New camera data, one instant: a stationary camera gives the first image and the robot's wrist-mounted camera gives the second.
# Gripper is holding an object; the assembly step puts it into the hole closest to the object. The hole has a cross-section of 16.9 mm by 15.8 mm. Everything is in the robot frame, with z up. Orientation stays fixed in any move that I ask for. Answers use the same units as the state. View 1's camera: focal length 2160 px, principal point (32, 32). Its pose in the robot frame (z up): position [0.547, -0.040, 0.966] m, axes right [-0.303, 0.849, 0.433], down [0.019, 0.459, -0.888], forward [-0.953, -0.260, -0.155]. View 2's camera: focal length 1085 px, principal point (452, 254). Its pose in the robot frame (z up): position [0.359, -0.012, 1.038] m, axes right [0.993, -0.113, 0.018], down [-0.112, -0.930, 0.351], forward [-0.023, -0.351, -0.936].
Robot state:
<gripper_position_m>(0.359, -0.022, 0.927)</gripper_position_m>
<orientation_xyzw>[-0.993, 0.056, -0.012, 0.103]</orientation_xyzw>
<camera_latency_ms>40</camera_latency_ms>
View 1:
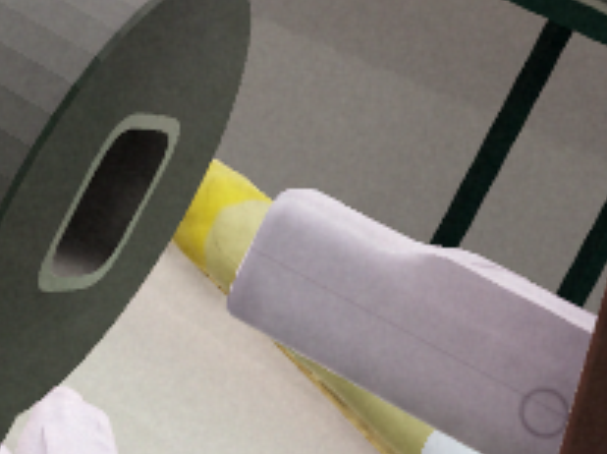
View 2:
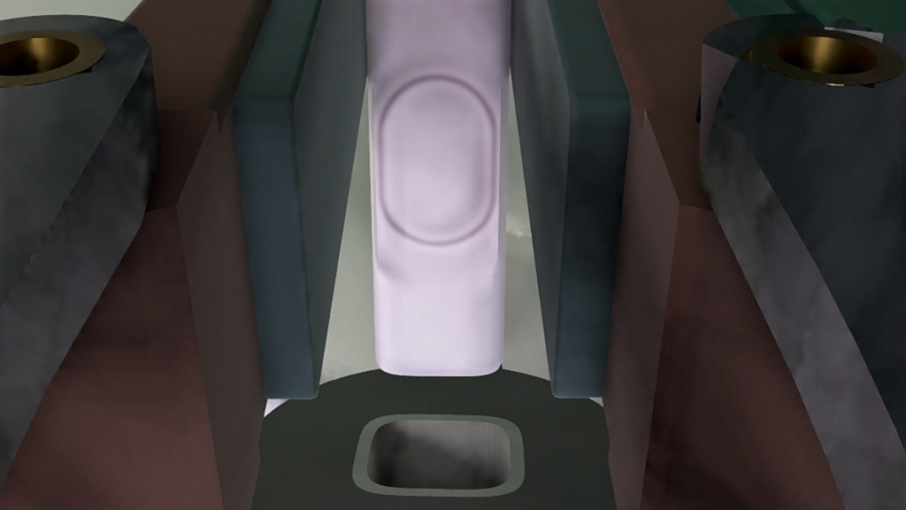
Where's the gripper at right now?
(0.359, -0.022, 0.927)

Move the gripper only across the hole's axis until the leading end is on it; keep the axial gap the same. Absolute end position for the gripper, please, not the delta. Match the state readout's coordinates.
(0.359, -0.022, 0.923)

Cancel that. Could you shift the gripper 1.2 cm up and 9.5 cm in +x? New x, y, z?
(0.454, -0.022, 0.939)
